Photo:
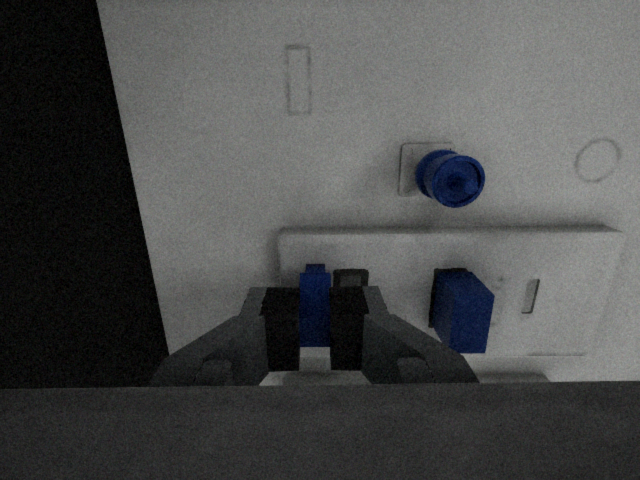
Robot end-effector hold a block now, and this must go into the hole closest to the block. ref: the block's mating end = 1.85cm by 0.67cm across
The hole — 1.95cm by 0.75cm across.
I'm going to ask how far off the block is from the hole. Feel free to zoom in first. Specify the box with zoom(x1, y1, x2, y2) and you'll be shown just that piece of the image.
zoom(270, 220, 430, 380)
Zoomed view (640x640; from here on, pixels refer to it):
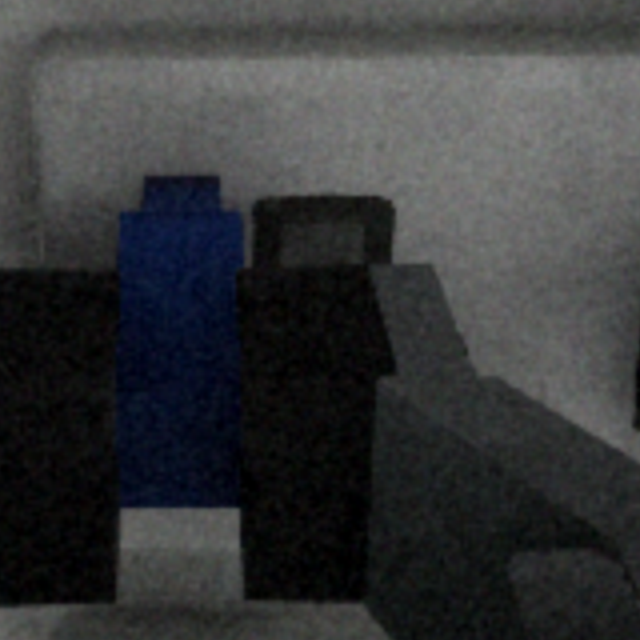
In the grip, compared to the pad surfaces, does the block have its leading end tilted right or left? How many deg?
0°
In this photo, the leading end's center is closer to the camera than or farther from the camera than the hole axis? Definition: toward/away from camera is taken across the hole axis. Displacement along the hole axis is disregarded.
closer
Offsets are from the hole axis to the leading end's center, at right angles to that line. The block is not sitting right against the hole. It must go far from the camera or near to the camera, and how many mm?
Far from the camera, by 6 mm.
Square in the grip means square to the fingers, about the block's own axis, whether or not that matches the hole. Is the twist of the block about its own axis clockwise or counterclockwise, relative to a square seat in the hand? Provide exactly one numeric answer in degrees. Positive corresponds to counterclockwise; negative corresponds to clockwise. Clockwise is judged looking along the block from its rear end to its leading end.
-1
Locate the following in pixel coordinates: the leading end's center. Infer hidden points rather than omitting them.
(181, 269)
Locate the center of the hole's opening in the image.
(321, 319)
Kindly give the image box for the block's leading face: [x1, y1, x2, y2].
[143, 174, 220, 358]
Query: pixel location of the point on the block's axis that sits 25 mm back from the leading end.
(179, 441)
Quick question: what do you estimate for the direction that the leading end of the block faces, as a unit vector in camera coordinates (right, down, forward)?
[-0.01, -0.35, 0.94]
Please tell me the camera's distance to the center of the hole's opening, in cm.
11.9 cm
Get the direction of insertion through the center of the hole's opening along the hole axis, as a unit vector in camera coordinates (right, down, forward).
[0.01, -0.33, 0.94]
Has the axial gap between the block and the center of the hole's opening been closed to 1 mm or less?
yes
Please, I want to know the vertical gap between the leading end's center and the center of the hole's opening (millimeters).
1 mm
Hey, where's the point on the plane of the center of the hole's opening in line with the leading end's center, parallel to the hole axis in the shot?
(181, 266)
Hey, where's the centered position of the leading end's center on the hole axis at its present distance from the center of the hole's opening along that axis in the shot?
(321, 322)
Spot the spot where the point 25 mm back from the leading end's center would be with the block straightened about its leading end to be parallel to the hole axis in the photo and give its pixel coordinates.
(171, 435)
